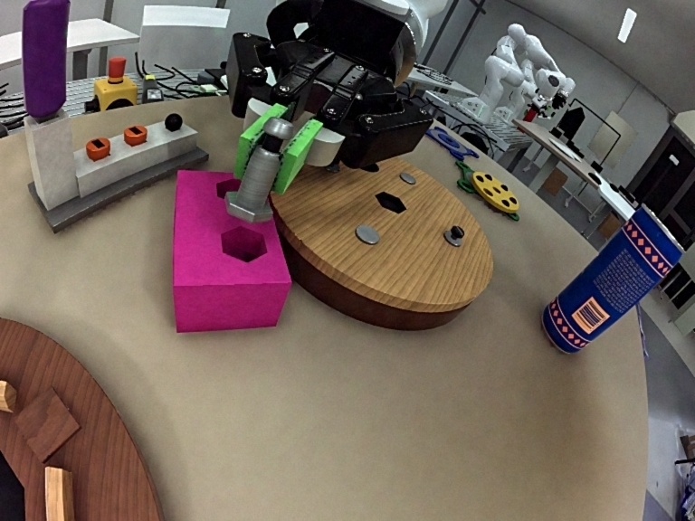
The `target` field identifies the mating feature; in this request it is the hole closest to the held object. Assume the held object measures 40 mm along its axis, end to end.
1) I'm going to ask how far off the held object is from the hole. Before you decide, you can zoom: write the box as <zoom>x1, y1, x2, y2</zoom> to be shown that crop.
<zoom>120, 20, 370, 270</zoom>
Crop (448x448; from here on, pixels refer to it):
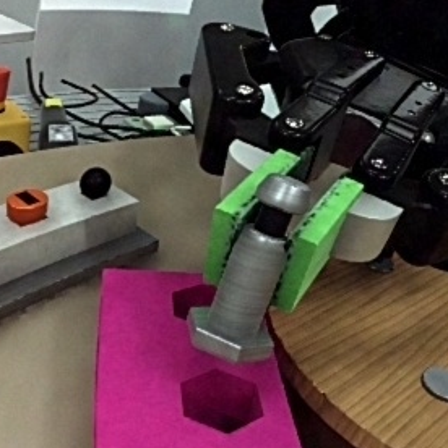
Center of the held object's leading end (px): x=225, y=343
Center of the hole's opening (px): x=221, y=399
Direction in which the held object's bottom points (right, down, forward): [-0.43, 0.80, 0.42]
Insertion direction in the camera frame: [-0.36, 0.67, 0.65]
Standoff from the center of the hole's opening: 1.64 cm
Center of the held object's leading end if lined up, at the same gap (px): x=232, y=348
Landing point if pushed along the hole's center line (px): x=215, y=394
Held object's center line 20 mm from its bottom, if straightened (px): x=241, y=270
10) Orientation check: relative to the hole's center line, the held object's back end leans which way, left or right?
Right
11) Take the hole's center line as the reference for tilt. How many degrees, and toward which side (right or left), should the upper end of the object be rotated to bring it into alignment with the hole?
7.2° to the left
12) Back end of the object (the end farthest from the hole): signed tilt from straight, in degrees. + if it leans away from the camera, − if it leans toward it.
14.2°
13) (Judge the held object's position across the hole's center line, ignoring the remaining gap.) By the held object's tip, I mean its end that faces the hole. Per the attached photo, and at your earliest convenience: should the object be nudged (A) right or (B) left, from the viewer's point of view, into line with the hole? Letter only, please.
A
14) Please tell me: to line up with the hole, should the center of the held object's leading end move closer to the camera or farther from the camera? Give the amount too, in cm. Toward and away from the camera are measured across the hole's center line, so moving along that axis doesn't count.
0.15 cm closer
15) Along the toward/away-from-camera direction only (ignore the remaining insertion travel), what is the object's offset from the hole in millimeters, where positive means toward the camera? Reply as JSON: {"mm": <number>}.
{"mm": -1.5}
